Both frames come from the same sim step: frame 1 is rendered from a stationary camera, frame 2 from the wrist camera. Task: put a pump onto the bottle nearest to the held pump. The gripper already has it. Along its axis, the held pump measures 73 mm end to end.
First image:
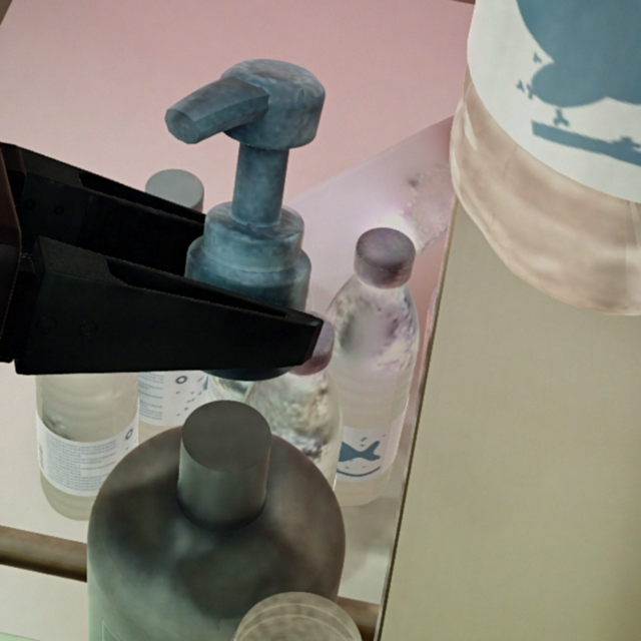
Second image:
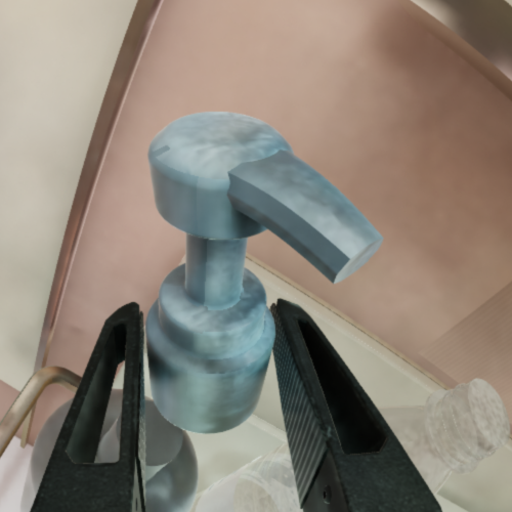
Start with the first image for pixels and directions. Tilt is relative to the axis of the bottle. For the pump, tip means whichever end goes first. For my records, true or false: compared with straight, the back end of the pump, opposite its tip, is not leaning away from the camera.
False
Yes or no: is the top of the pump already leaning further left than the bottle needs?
no
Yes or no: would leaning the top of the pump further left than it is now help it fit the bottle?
yes
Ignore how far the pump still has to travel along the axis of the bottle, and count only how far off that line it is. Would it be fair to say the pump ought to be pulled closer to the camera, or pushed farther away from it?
pushed
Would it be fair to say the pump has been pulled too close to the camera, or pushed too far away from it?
pulled
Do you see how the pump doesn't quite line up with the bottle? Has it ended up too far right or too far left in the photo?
It's ended up too far right.
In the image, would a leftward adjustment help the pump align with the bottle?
Yes
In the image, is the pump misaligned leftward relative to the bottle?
No
